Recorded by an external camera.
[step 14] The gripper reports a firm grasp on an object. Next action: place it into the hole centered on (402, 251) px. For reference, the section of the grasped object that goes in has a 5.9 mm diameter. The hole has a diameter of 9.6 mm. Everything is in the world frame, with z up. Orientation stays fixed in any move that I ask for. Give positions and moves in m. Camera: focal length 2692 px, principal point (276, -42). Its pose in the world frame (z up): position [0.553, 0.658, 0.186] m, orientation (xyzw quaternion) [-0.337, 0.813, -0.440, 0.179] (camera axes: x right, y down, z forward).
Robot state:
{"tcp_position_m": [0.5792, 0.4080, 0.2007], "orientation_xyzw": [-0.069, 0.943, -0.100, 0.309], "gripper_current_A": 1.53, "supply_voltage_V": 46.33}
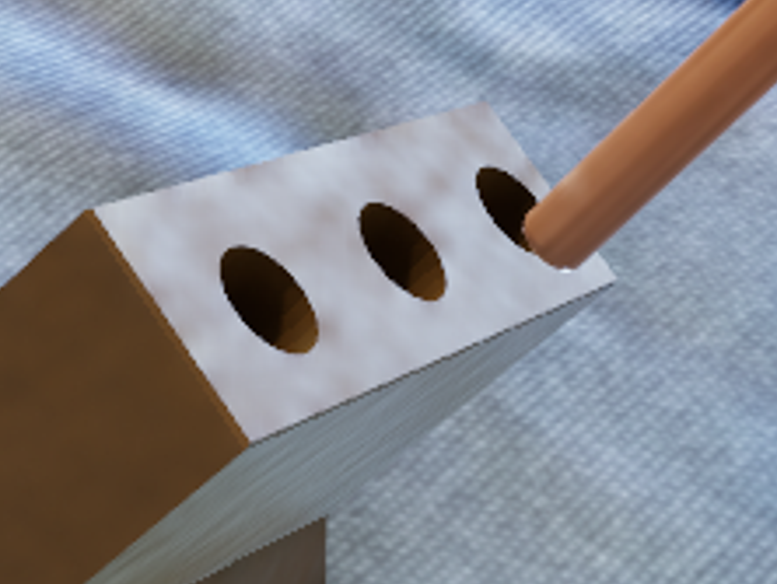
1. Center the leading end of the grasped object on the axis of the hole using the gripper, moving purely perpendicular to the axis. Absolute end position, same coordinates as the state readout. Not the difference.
[0.5864, 0.4043, 0.2031]
